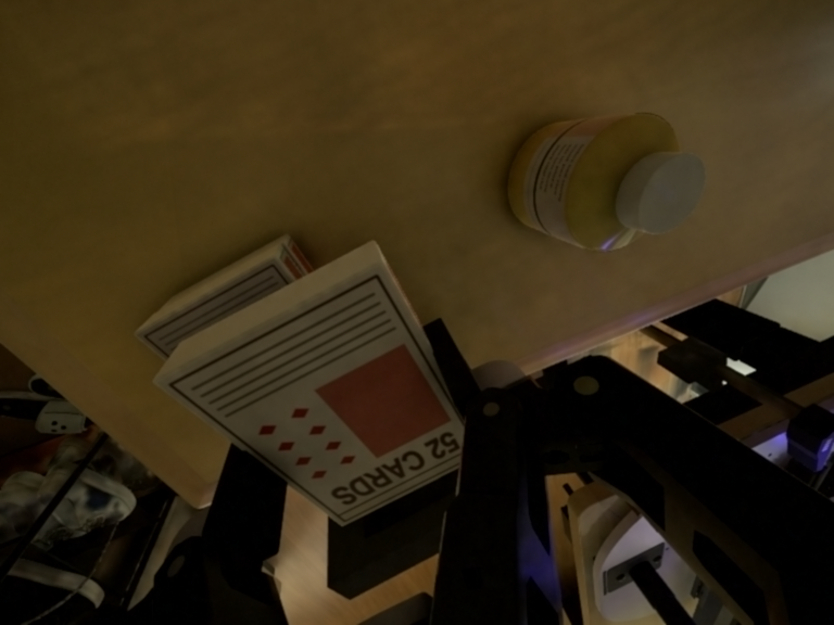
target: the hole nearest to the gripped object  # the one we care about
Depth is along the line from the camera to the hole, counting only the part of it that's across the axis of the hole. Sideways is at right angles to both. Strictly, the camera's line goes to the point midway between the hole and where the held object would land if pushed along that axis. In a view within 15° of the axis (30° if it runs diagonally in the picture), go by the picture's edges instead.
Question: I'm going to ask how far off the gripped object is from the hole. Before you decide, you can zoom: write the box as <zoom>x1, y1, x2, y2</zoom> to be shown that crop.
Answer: <zoom>190, 210, 600, 620</zoom>
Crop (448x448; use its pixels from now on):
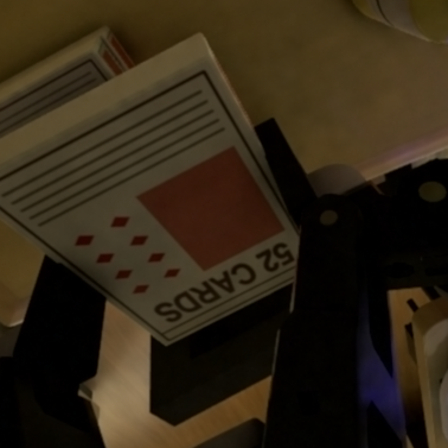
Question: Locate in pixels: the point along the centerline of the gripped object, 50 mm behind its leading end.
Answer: [172, 203]
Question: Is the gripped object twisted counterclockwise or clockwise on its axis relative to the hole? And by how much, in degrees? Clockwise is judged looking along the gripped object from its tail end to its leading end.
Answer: Clockwise, 1 degree
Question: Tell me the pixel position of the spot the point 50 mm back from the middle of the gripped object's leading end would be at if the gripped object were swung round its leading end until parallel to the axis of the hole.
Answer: [171, 201]
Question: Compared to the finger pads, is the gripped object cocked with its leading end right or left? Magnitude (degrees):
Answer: 0 degrees
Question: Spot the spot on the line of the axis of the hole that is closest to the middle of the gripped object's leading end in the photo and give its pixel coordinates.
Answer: [234, 274]
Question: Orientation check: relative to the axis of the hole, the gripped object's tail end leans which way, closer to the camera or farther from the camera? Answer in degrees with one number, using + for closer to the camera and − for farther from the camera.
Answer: 1
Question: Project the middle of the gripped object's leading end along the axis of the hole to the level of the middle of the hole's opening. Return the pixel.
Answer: [262, 310]
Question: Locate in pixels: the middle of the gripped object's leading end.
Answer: [240, 284]
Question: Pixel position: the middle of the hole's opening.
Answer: [256, 300]
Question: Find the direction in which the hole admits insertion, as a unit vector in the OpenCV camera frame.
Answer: [0.42, 0.75, 0.51]
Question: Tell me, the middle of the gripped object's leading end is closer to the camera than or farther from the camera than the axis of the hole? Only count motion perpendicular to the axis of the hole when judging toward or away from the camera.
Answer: Closer
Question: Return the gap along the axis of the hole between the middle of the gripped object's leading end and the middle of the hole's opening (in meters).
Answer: 0.0211 m
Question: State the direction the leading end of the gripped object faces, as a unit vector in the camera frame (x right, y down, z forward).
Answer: [0.41, 0.75, 0.52]
